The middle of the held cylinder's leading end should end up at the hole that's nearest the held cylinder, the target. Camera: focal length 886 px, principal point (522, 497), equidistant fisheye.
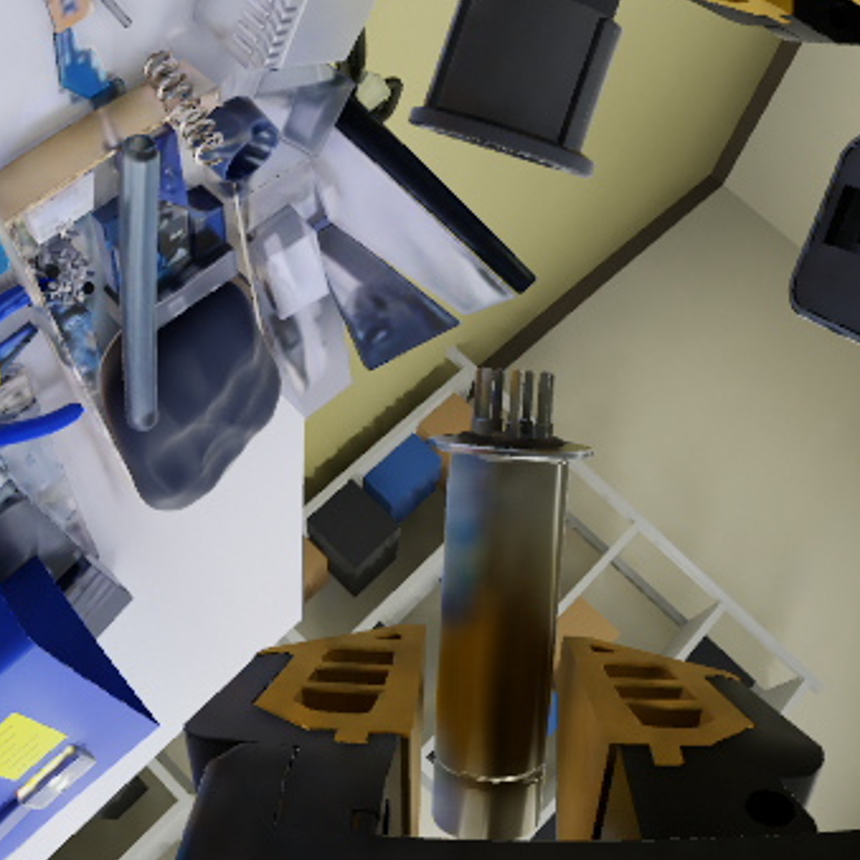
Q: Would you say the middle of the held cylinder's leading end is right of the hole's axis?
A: yes

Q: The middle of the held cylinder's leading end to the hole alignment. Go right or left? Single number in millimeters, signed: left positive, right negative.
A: 14
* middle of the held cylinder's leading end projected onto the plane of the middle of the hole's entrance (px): (581, 177)

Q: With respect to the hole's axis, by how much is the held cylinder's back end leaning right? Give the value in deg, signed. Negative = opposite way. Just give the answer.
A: 14

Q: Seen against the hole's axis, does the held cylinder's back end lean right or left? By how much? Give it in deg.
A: 14° right
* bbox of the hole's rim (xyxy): [434, 129, 564, 170]

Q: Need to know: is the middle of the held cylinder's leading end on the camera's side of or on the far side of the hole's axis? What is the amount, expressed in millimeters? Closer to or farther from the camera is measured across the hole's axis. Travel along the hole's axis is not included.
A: Unclear from this view: probably between 4 mm to the camera's side and 25 mm to the far side. I'd look again from closer, or from another side.
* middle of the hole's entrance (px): (499, 149)

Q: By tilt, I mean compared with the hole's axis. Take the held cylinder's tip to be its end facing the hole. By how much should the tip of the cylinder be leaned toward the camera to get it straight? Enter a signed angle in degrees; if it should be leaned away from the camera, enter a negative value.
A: 13°
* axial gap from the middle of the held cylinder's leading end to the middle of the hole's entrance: 34 mm
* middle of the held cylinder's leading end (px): (515, 369)
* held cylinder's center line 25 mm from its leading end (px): (505, 513)
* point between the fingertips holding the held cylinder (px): (492, 664)
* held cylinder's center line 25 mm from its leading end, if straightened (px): (472, 499)
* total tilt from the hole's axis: 19°
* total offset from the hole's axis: 16 mm
